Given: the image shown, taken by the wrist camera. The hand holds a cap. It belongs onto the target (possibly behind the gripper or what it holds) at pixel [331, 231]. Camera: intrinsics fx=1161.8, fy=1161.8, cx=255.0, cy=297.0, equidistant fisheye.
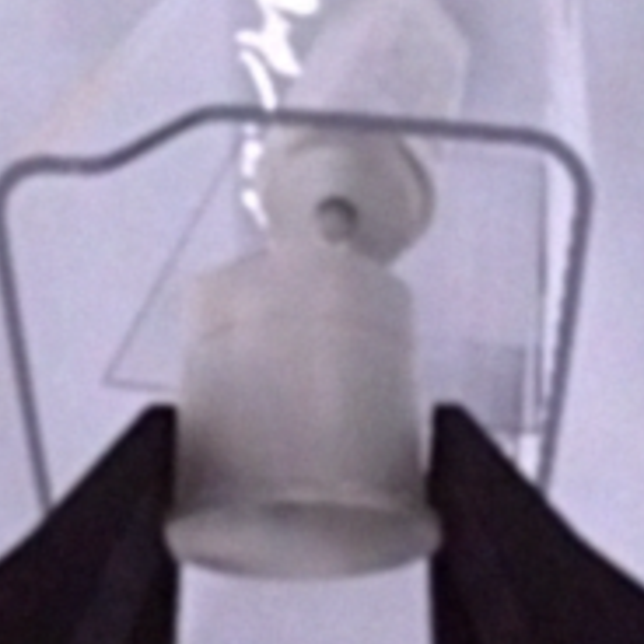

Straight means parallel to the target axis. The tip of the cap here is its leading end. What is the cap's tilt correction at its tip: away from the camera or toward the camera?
The tip needs 25° away from the camera.
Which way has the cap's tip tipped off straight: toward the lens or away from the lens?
Toward the lens, by 25°.
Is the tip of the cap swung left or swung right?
It's swung left.
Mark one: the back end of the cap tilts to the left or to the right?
right
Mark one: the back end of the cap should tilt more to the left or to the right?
left
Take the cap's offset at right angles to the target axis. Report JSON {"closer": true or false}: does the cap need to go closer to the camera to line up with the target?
{"closer": false}
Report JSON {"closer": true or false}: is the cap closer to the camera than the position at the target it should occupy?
{"closer": true}
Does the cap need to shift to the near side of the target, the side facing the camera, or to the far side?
far
